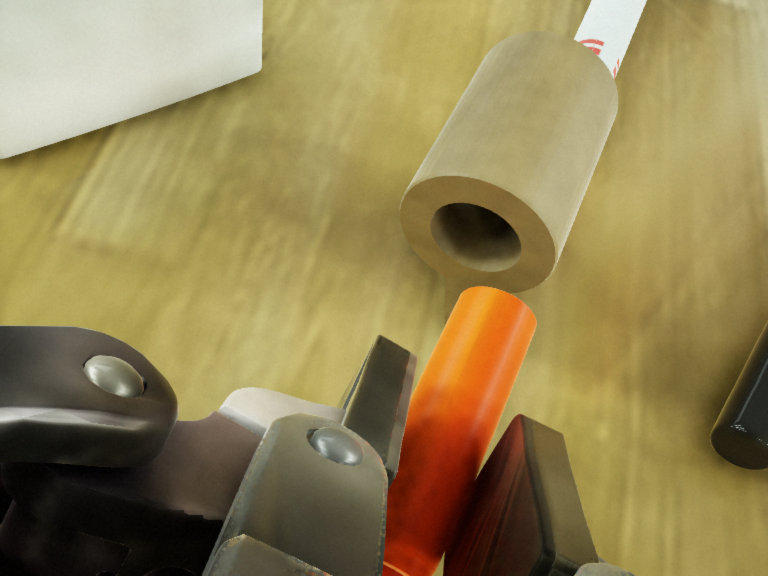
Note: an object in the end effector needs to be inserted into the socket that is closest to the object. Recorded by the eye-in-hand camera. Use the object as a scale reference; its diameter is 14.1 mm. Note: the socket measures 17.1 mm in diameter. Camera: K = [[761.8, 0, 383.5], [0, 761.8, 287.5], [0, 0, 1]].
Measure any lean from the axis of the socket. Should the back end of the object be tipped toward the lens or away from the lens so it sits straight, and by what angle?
Toward the lens, 4°

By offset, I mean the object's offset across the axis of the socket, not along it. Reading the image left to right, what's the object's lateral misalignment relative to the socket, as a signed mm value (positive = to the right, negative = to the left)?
+8.9 mm

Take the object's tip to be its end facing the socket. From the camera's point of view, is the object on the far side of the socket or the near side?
The far side
